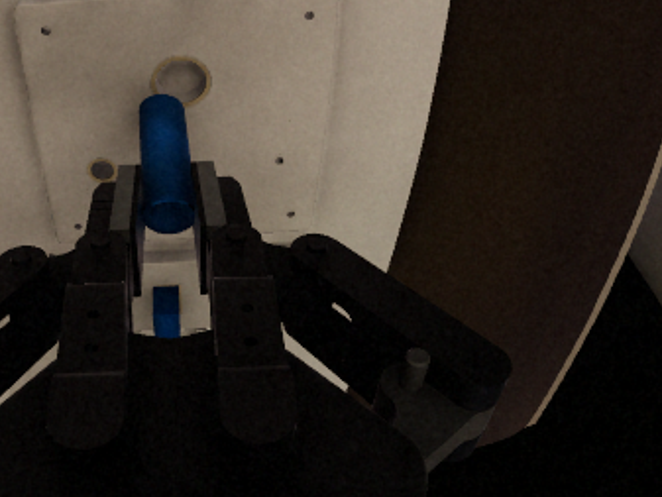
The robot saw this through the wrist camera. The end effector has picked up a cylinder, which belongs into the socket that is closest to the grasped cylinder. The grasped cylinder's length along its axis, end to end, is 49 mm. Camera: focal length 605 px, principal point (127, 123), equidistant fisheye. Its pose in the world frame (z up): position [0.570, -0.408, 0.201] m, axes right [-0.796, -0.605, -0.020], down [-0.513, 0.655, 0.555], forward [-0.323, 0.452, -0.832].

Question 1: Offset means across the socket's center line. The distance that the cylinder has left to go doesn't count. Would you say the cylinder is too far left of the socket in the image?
Yes

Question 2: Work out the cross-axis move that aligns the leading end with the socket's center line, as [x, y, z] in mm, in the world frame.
[-1.9, -8.9, 0.0]

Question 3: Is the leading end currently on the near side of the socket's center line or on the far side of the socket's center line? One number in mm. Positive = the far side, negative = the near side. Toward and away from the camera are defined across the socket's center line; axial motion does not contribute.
5

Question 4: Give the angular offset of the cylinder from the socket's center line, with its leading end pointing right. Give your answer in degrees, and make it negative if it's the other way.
-1

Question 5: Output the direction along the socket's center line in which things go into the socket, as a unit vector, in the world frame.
[0.00, 0.00, -1.00]

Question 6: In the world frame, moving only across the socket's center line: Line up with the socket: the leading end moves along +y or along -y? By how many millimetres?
-y, 9 mm

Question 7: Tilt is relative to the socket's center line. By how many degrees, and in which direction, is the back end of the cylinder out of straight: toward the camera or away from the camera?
7°, away from the camera
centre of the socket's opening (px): (180, 82)
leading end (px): (161, 109)
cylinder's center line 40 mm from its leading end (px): (167, 195)
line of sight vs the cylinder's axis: 40°
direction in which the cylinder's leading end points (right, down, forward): [-0.01, -0.66, 0.76]
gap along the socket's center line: 9 mm
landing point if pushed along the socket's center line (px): (160, 96)
